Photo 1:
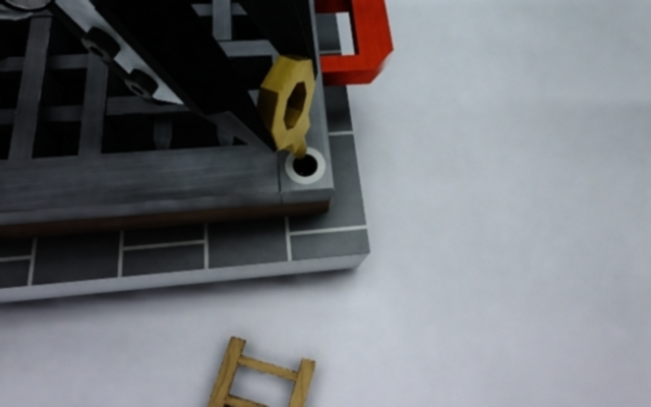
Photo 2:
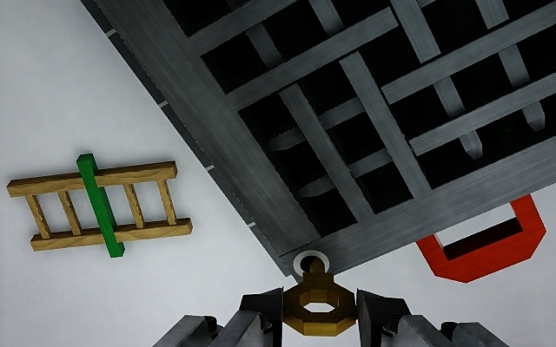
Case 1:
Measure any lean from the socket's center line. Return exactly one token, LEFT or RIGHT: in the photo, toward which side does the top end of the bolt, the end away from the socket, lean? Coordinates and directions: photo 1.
LEFT

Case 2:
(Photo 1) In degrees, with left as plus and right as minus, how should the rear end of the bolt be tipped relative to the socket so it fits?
-6.9°

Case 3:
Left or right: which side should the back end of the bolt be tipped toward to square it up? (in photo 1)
Right

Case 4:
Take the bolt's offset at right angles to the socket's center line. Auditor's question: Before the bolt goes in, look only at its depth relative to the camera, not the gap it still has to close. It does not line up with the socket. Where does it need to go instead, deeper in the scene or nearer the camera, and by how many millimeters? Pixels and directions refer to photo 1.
Nearer the camera, 3.4 mm

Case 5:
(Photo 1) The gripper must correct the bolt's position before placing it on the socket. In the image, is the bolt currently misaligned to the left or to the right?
To the left

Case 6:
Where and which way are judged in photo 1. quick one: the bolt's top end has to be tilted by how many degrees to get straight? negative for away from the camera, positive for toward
+2.7°
